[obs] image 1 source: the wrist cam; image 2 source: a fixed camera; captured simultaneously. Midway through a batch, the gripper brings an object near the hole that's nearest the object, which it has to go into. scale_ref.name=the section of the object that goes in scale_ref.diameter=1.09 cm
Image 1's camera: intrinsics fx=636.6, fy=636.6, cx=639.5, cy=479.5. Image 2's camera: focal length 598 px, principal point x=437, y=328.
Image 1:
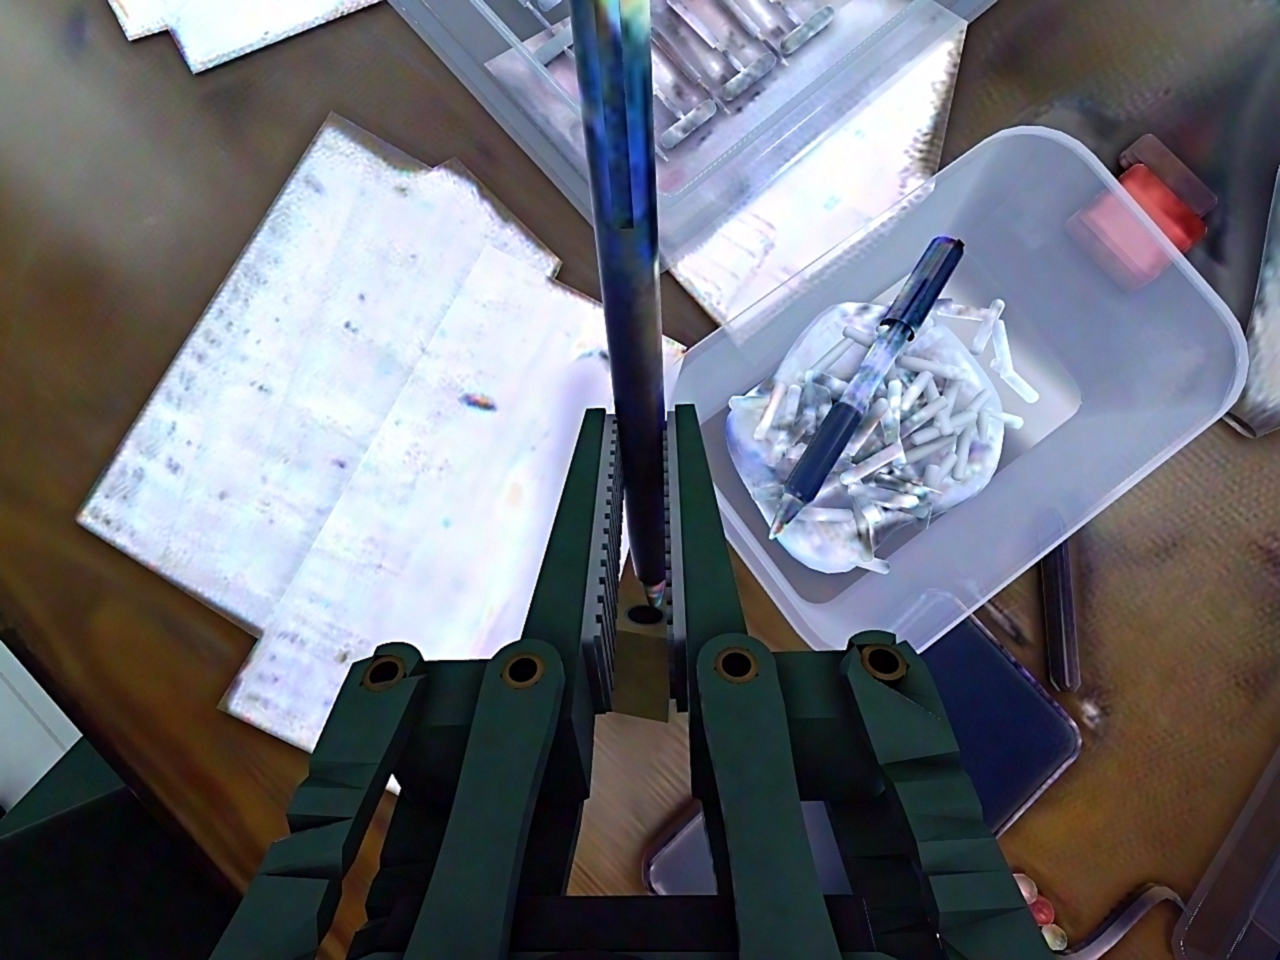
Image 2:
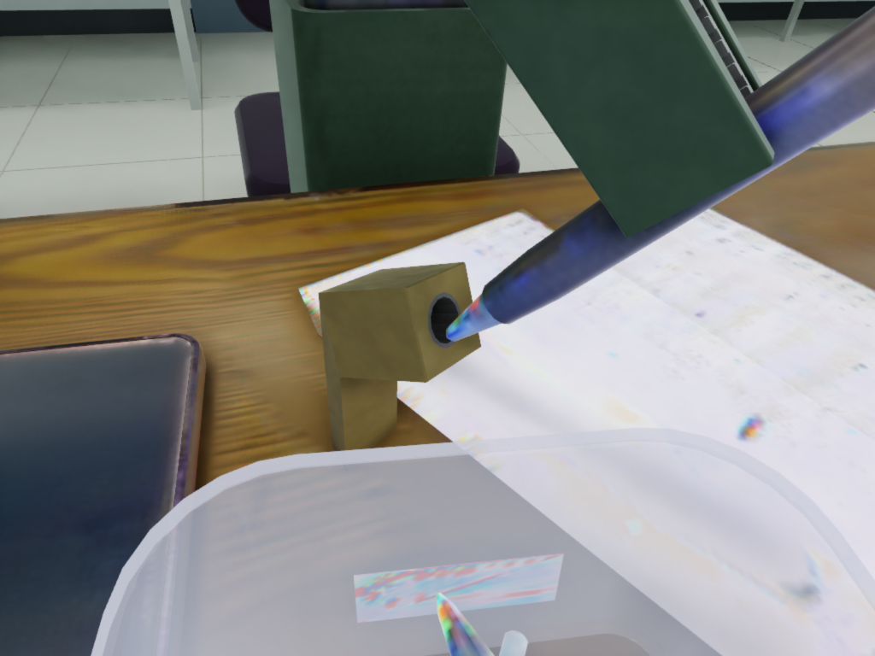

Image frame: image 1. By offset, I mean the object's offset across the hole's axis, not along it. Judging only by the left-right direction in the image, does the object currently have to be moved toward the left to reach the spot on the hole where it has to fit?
Yes
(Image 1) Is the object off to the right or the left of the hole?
It's off to the right.
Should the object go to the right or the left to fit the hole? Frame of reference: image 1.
It should go to the left.
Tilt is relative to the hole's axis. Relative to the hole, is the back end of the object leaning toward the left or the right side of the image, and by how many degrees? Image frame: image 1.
Toward the left side, 5 degrees
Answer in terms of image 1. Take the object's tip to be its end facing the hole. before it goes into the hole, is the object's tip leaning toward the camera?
no
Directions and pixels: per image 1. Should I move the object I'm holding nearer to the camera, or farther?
I should move it nearer.
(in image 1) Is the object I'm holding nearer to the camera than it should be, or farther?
It's farther than it should be.
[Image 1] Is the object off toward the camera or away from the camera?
away from the camera
